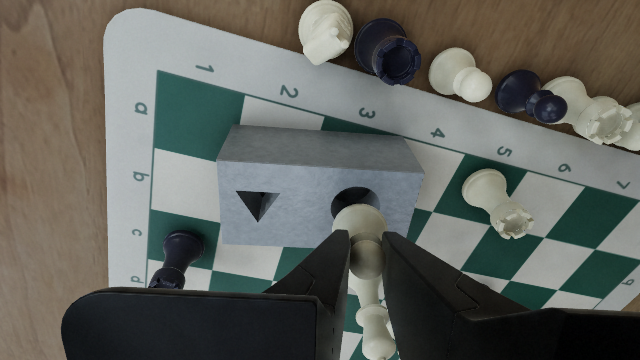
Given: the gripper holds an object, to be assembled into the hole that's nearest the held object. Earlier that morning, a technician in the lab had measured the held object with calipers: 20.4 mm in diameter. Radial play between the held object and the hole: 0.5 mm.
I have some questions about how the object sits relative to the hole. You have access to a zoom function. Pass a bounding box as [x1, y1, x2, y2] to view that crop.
[210, 100, 450, 340]
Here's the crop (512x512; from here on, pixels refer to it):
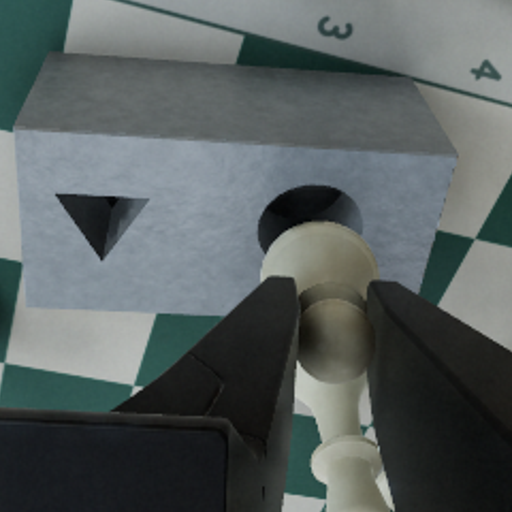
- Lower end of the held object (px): [318, 275]
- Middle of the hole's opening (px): [310, 229]
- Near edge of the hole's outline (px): [300, 186]
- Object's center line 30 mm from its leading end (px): [336, 351]
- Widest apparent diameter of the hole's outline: 107 px
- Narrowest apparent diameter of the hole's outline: 86 px
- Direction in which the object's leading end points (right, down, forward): [0.03, -0.21, 0.98]
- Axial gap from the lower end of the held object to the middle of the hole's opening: 18.7 mm
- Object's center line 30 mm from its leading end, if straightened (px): [348, 409]
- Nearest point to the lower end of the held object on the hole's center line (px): [323, 290]
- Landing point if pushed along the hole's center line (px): [305, 215]
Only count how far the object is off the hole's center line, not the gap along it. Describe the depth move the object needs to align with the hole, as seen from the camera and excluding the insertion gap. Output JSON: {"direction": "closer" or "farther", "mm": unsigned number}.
{"direction": "farther", "mm": 3.7}
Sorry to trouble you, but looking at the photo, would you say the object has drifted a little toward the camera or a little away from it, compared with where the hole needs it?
toward
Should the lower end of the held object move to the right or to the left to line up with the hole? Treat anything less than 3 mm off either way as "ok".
ok
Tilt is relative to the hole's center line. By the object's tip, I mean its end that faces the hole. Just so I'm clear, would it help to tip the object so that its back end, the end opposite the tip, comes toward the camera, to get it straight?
No
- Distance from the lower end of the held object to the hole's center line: 3.7 mm
